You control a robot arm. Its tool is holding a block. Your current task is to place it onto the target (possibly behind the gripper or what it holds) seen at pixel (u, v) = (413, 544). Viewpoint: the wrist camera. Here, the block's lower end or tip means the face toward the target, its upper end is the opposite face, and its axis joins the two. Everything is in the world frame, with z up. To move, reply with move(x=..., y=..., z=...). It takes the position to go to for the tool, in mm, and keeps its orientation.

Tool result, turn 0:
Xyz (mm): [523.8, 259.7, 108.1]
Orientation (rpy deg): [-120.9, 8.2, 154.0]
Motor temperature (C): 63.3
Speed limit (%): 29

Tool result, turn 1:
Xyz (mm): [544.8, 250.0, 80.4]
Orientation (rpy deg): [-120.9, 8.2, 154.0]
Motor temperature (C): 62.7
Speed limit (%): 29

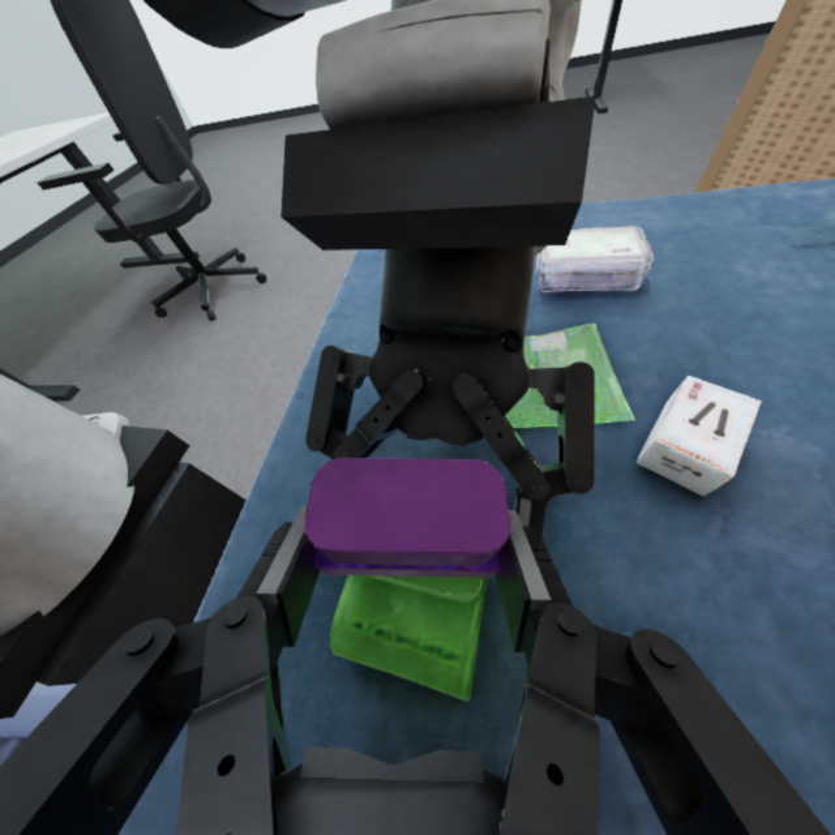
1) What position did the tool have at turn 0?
[523.8, 259.7, 108.1]
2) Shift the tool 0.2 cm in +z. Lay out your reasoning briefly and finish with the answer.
Now at [544.8, 250.0, 80.4]
Move by [0.0, 0.0, 2.0]
x: 544.8 + 0.0 = 544.8
y: 250.0 + 0.0 = 250.0
z: 80.4 + 2.0 = 82.4
Final answer: move(x=544.8, y=250.0, z=82.4)
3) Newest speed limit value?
29%
